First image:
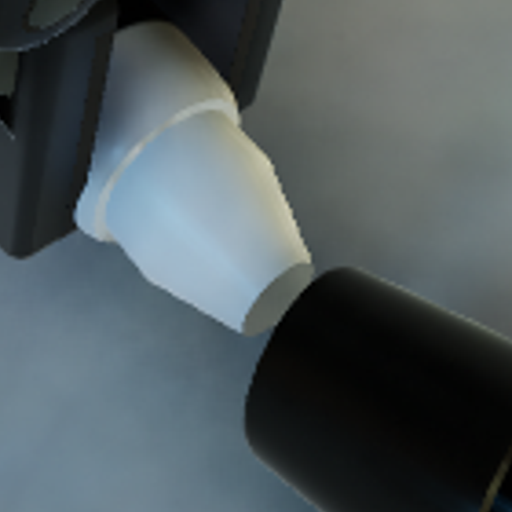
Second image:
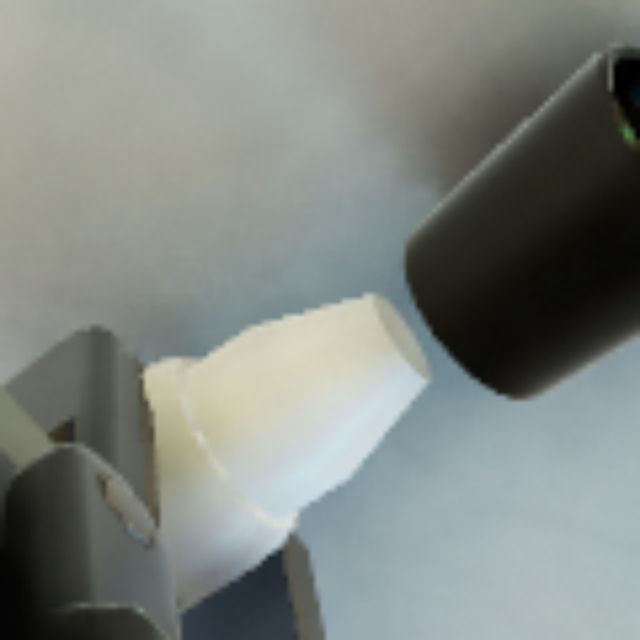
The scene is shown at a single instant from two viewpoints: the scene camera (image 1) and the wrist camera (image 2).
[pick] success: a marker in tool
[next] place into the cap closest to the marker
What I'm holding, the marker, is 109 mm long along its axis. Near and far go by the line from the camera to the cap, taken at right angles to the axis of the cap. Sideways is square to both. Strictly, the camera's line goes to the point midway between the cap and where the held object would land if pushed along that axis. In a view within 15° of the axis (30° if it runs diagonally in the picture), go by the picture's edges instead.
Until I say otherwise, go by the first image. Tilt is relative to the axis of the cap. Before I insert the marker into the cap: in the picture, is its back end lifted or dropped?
Lifted
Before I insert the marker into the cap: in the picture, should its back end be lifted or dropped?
Dropped
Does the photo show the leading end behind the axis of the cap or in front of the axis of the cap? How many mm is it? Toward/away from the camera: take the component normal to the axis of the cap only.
0.5 mm behind
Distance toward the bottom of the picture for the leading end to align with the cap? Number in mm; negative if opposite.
2.8
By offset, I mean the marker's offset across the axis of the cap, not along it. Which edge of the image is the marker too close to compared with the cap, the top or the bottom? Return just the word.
top
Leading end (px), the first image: [278, 298]
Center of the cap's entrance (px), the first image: [307, 359]
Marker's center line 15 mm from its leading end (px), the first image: [177, 181]
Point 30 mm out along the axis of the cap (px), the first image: [65, 204]
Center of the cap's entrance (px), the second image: [475, 314]
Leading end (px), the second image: [401, 336]
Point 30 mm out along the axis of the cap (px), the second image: [226, 505]
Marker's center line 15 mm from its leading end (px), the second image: [249, 435]
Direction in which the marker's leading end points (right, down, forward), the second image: [0.81, -0.51, -0.30]
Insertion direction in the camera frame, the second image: [0.67, -0.51, -0.55]
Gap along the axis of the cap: 5.5 mm
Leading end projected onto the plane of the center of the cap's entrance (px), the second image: [451, 298]
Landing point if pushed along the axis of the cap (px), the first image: [326, 329]
